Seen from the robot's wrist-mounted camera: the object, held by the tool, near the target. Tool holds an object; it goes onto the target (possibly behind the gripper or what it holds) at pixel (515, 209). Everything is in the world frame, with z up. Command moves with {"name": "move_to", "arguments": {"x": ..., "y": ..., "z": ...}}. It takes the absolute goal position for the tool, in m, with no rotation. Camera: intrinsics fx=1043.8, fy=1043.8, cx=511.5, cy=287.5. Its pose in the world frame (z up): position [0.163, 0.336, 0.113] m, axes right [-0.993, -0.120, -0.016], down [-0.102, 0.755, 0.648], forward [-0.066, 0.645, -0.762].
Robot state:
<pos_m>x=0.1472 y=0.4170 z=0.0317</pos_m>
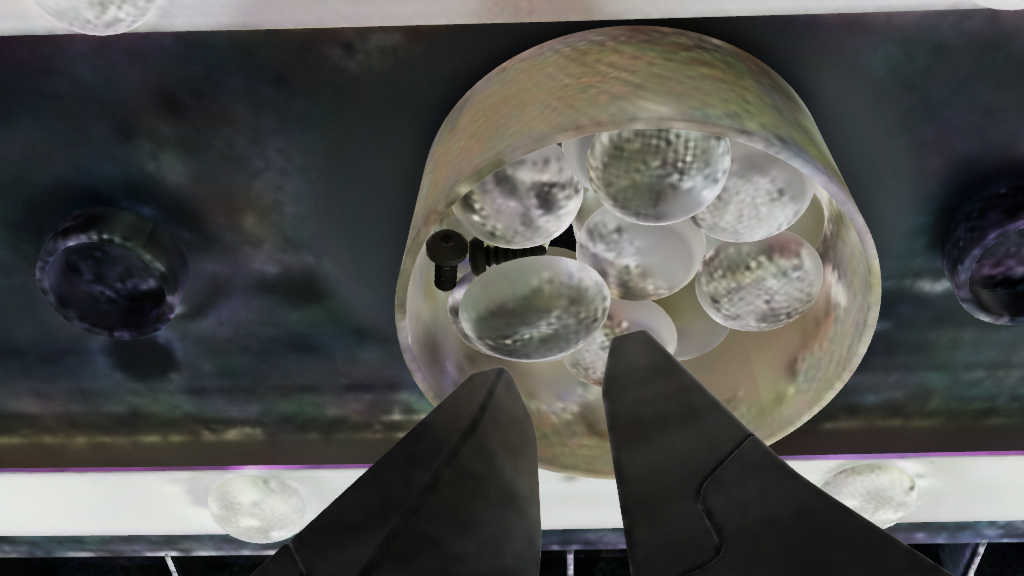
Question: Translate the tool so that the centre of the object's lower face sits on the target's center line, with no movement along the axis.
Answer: {"name": "move_to", "arguments": {"x": 0.1494, "y": 0.4167, "z": 0.0317}}

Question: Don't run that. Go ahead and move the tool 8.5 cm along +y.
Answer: {"name": "move_to", "arguments": {"x": 0.1472, "y": 0.5020, "z": 0.0317}}
